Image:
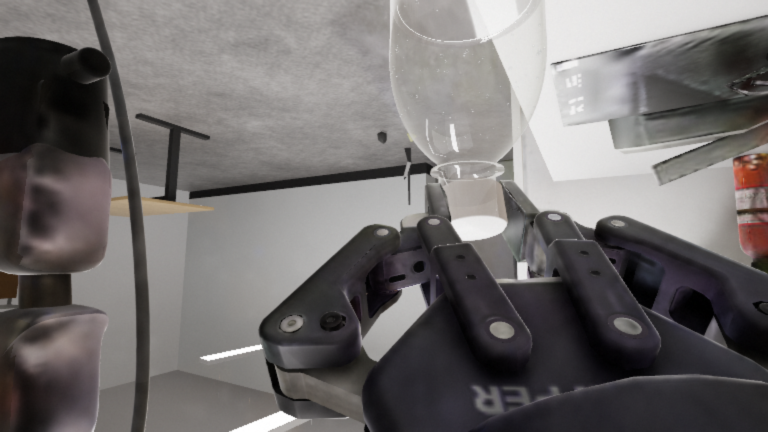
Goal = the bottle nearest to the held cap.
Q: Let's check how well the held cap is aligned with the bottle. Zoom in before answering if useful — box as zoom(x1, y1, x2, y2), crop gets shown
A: zoom(400, 120, 530, 250)
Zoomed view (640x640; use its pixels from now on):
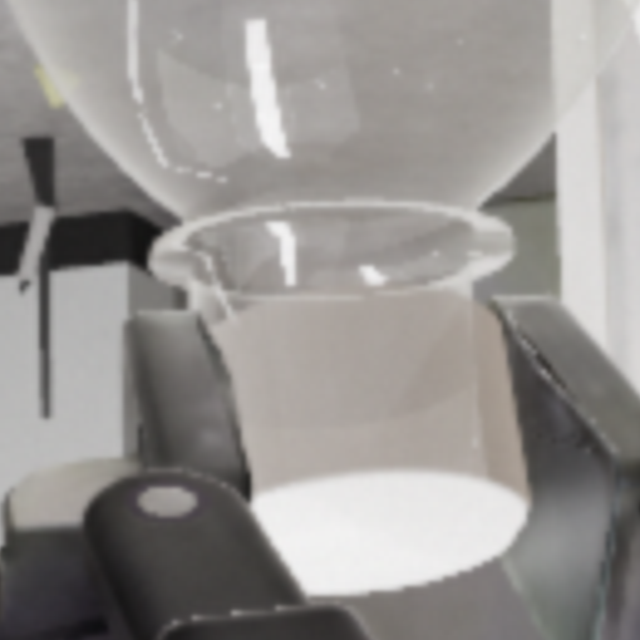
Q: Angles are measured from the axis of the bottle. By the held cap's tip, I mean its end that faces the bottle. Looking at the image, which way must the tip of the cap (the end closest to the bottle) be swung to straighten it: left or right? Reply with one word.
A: right
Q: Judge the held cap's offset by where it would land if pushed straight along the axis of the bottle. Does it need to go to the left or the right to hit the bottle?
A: left
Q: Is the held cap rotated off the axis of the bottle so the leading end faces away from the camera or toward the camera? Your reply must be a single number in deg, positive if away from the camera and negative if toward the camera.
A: 16
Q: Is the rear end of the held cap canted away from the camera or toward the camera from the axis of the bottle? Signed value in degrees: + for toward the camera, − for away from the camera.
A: 16
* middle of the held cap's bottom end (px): (339, 361)
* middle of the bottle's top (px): (327, 268)
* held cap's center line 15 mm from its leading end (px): (357, 510)
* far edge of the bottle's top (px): (328, 304)
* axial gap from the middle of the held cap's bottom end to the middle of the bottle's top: 8.9 mm
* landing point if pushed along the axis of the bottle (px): (337, 268)
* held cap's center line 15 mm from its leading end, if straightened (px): (342, 522)
